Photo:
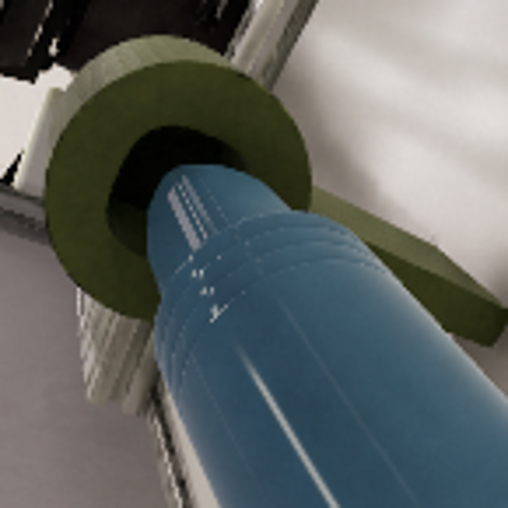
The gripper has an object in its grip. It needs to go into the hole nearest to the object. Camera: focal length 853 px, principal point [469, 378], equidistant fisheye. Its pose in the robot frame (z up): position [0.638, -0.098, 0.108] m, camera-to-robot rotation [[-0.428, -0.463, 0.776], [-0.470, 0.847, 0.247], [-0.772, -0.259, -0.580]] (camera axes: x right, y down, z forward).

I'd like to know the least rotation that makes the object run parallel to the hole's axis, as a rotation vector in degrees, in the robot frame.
[0, 10, 5]
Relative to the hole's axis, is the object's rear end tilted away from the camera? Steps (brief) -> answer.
If it were straight, the object would be seen about 19° from end-on
It's seen about 30° from end-on
Its rear end leans 30 - 19 = 11° away from the camera, so its leading end points toward the camera
Answer: Yes
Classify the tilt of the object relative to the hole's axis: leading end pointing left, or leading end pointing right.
Left
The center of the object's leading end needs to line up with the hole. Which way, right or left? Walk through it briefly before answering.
Leading end at [198, 205], hole at [180, 198]
Gap along the axis ≈ 3.3 mm
Pushed straight in, it lands at [195, 200]
Its miss has a component of 12.8 px right
Scale that way ≈ 5.86 px/mm
Offset = 12.8 / 5.86 = 2.2 mm
Answer: Left
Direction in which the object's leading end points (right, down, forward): [-0.50, -0.58, 0.64]
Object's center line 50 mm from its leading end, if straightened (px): [263, 329]
